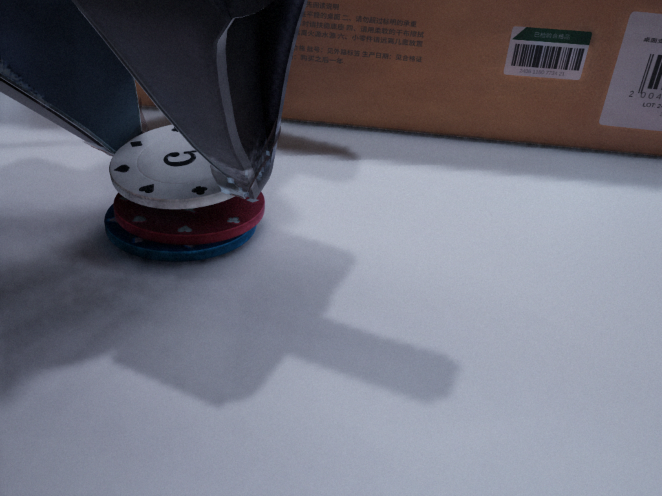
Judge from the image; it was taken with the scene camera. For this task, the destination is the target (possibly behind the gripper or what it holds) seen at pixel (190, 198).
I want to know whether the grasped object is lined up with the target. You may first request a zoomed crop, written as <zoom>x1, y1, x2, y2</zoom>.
<zoom>30, 60, 340, 370</zoom>
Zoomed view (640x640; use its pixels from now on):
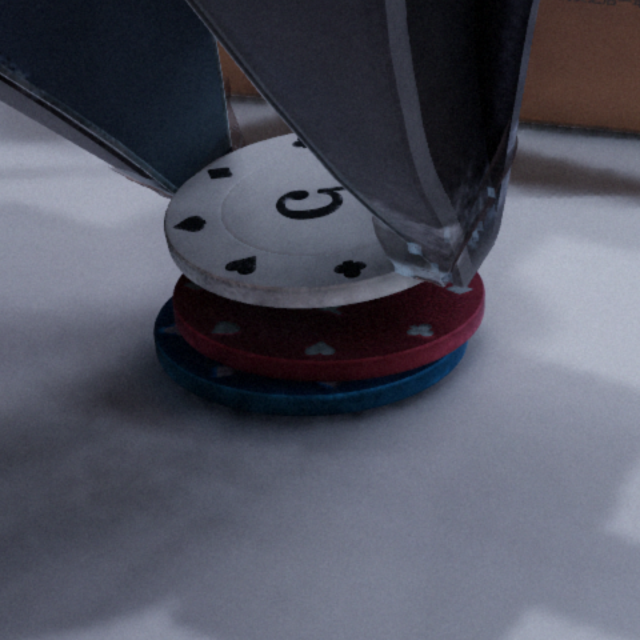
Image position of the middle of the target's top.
x=332, y=285
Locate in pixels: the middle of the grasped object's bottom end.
x=330, y=220
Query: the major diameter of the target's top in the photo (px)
312 px
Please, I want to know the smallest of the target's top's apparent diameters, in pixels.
137 px
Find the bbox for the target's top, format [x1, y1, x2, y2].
[173, 224, 484, 360]
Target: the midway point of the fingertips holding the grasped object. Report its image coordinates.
x=337, y=211
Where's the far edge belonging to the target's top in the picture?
x=329, y=223
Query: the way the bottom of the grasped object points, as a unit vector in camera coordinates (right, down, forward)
[0.00, 0.78, 0.62]
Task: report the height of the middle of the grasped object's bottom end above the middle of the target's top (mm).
8.9 mm
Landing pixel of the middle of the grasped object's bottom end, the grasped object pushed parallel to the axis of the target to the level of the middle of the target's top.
x=333, y=284
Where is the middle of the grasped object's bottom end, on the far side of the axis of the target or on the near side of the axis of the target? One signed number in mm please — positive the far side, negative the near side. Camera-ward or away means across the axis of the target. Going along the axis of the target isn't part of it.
0.4
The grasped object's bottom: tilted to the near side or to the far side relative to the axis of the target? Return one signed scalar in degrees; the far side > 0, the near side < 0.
7
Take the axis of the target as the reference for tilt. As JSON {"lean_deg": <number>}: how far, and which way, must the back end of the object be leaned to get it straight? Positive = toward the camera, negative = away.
{"lean_deg": -7}
